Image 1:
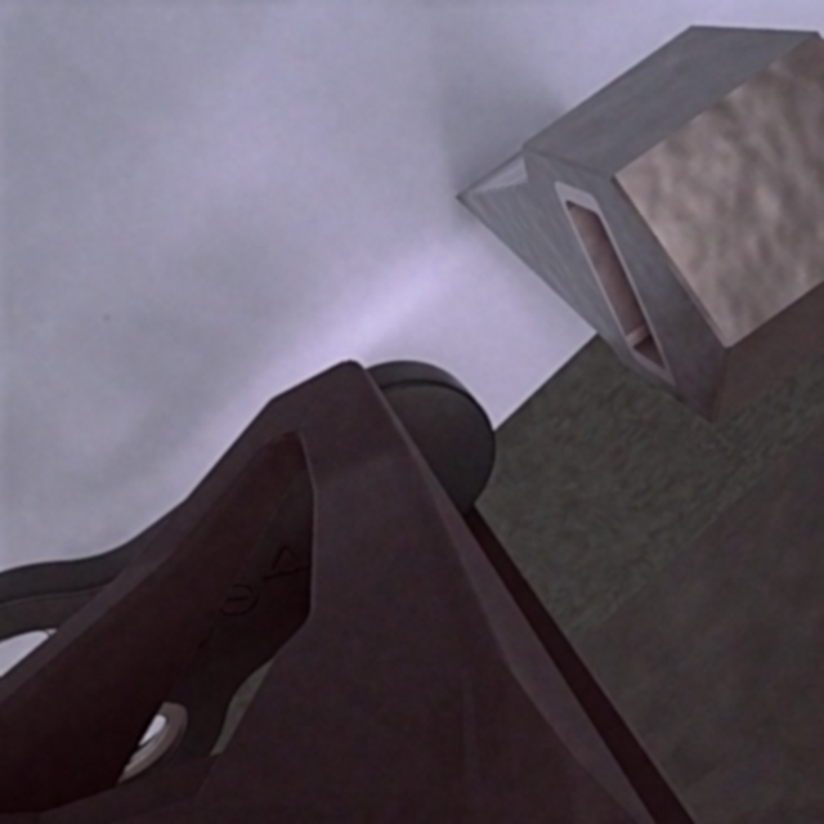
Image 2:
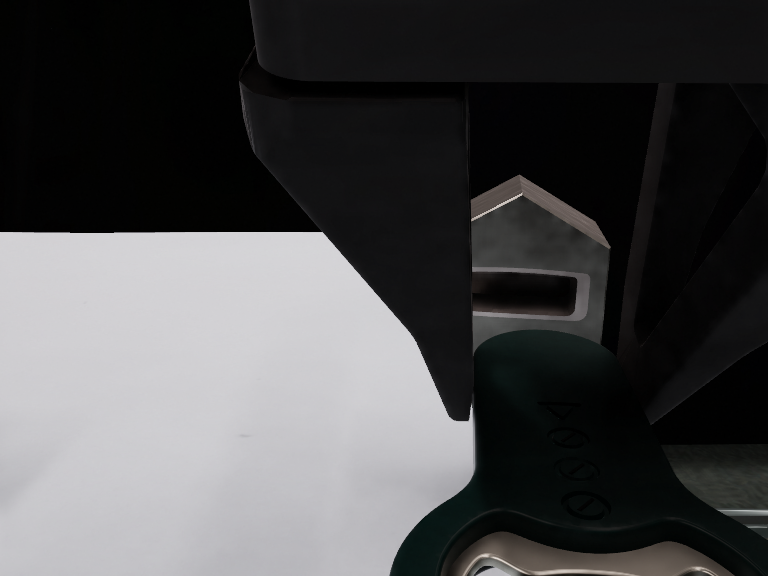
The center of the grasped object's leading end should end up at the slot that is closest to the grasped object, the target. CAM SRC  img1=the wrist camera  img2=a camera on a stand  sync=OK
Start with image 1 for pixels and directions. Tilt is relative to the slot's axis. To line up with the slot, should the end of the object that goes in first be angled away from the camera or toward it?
away
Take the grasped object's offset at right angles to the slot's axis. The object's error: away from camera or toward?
Away from the camera.
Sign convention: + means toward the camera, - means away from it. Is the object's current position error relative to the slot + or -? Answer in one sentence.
The error is -.
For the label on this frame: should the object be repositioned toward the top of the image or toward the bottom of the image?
Top
